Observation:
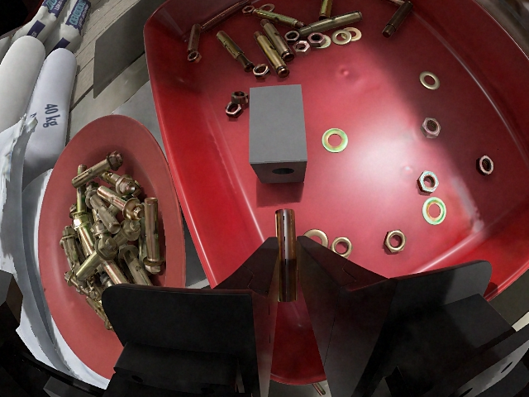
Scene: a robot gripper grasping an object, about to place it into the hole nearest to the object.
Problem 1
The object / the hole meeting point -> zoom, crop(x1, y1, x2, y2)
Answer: crop(200, 140, 380, 320)
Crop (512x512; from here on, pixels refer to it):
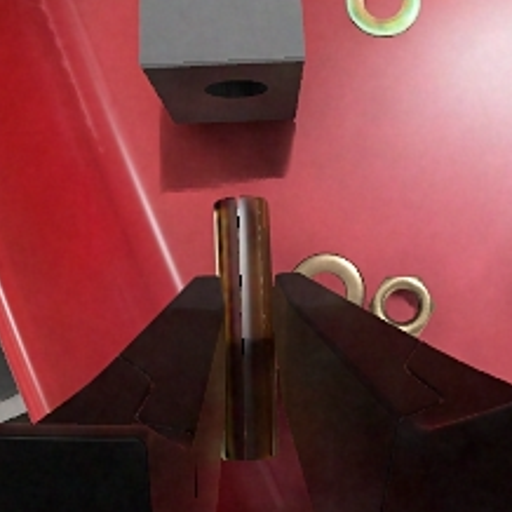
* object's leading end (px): (240, 202)
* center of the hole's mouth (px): (236, 89)
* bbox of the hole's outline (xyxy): [204, 80, 268, 97]
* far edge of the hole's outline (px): (236, 97)
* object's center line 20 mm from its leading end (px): (245, 320)
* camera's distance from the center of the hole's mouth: 12.2 cm
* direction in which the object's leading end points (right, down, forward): [-0.02, -0.96, 0.28]
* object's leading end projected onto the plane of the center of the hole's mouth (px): (236, 86)
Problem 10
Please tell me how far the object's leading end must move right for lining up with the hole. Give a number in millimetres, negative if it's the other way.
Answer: 0
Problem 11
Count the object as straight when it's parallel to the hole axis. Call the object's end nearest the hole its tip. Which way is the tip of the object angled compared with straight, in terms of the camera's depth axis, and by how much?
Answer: Away from the camera, 7°
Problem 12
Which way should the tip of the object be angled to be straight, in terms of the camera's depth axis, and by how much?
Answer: Toward the camera, 7°
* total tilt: 7°
